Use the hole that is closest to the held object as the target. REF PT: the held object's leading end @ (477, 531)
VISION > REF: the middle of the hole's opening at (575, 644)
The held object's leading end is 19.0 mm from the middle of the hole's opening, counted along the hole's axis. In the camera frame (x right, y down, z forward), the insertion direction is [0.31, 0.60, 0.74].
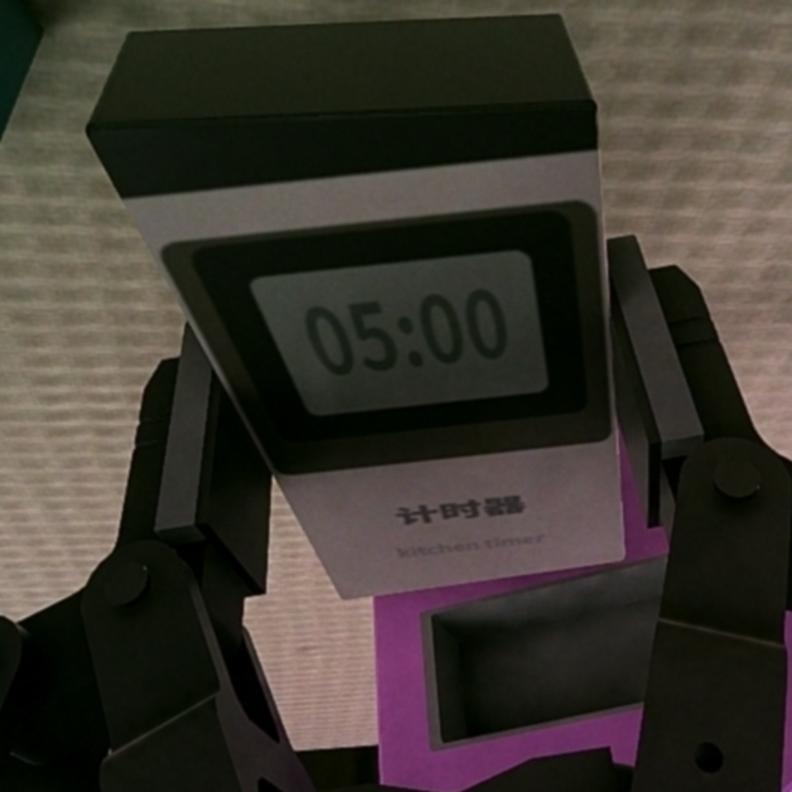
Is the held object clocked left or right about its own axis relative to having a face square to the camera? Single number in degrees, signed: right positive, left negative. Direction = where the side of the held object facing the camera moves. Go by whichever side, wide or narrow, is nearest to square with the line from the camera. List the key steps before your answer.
Across its leading end, its midline runs from (341, 551) to (613, 512)
Square to the camera, that would run from (342, 561) to (610, 502)
So it's rolled about 5° left
Answer: -5

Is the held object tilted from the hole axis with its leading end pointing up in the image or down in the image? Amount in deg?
down, 6°

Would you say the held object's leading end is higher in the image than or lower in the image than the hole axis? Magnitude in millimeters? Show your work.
Leading end at (477, 531), hole at (575, 644)
Gap along the axis ≈ 19.0 mm
Pushed straight in, it lands at (503, 569)
Its miss has a component of 83.3 px up in the image
Scale that way ≈ 4.82 px/mm
Offset = 83.3 / 4.82 = 17.3 mm
Answer: higher, 17.3 mm
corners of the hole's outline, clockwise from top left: (430, 614), (705, 549), (746, 680), (441, 744)
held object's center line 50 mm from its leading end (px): (440, 359)
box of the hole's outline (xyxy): [430, 549, 746, 744]
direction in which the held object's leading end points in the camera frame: [0.13, 0.70, 0.70]
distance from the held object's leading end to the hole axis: 22.3 mm
